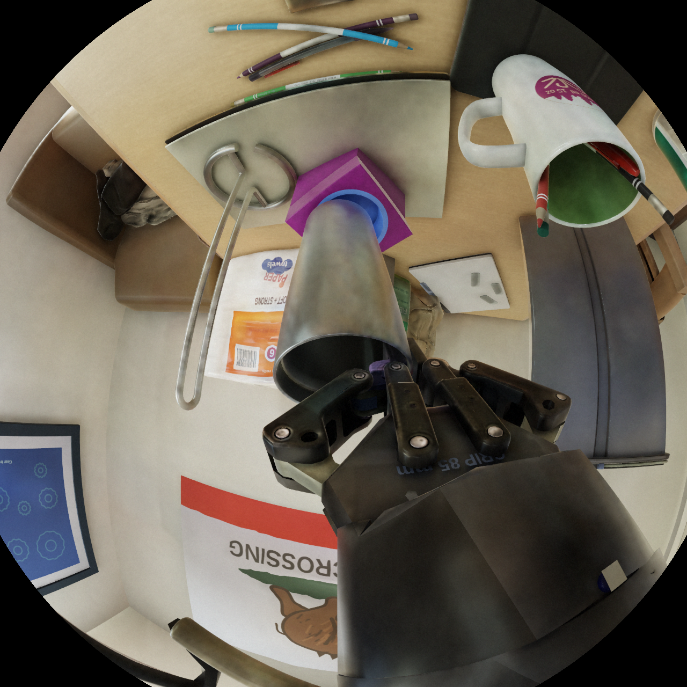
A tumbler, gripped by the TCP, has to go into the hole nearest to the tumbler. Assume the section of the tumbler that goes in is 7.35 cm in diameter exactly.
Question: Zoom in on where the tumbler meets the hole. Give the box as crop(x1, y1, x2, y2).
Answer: crop(160, 160, 470, 470)
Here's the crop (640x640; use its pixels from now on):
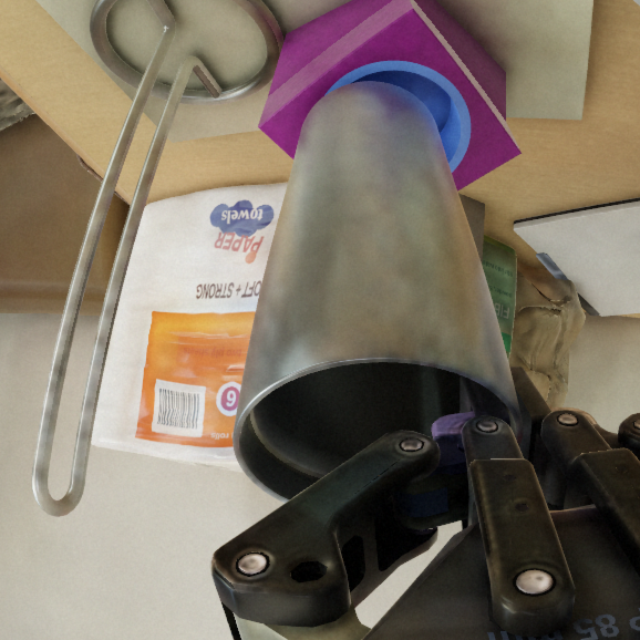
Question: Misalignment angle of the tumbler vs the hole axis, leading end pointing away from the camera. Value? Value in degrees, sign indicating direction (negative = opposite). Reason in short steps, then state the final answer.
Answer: Leading end at (369, 144)
50 mm back along its center line: (370, 190)
If it were straight, that would be at (371, 194)
The difference has a component of 3.9 px closer to the camera
At about 1.83 px/mm, that's 3.9 / 1.83 = 2.1 mm
Its back end leans asin(2.1 / 50) = 2° that way, so its leading end points farther from the camera
Answer: 2
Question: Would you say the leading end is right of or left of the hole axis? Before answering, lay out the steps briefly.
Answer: Leading end at (369, 144), hole at (392, 133)
Gap along the axis ≈ 11.4 mm
Pushed straight in, it lands at (369, 134)
Its miss has a component of 23.7 px left
Scale that way ≈ 1.86 px/mm
Offset = 23.7 / 1.86 = 12.7 mm
Answer: left
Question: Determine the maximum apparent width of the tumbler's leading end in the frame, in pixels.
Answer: 137 px
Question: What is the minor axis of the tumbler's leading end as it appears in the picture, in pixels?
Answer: 120 px
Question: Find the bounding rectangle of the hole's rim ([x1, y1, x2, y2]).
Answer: [323, 70, 460, 189]
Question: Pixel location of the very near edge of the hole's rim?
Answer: (388, 70)
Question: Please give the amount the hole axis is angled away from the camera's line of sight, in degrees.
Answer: 27°
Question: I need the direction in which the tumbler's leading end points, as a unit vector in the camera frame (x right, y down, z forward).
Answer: [-0.03, -0.76, 0.65]
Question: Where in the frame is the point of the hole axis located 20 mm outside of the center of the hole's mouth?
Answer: (394, 150)
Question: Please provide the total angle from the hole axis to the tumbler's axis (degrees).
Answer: 2°
